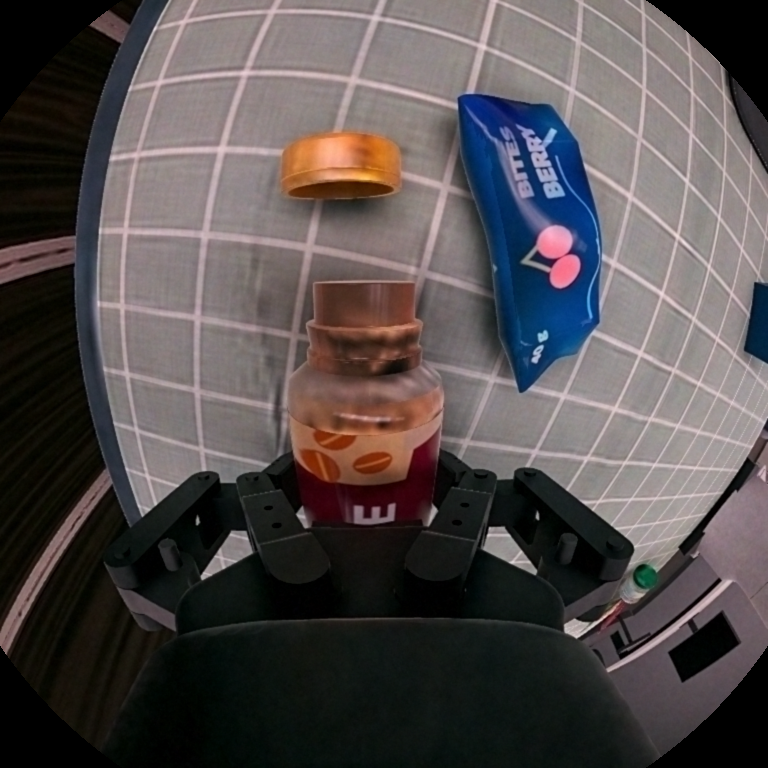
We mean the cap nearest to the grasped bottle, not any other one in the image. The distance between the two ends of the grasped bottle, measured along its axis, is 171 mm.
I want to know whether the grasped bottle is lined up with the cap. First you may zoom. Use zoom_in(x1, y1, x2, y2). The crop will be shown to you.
zoom_in(170, 70, 610, 510)
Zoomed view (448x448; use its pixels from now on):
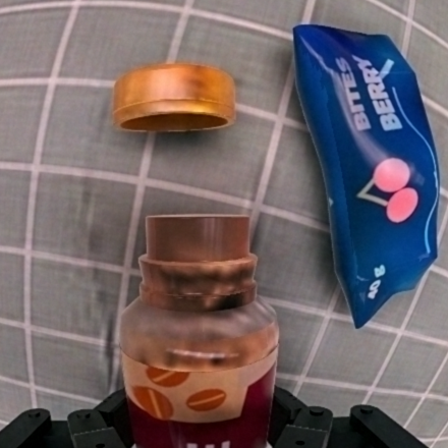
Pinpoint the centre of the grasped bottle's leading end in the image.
(197, 215)
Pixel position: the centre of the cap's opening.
(174, 123)
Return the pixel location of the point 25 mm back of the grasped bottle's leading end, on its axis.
(198, 291)
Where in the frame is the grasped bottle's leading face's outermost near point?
(199, 216)
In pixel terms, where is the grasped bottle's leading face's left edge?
(146, 216)
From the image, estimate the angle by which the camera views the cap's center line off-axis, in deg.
80
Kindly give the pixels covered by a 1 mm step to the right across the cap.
3.2
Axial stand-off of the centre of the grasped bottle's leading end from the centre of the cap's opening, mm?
30.0 mm
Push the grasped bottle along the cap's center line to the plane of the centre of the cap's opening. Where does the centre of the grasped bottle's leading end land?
(196, 121)
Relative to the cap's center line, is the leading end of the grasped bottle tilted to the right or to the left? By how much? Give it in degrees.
1° right
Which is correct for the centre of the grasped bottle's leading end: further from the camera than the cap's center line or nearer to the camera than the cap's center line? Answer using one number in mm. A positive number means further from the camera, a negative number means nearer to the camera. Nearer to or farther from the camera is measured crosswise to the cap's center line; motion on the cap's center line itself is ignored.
-2.2
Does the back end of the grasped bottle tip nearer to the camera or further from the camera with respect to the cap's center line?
Nearer
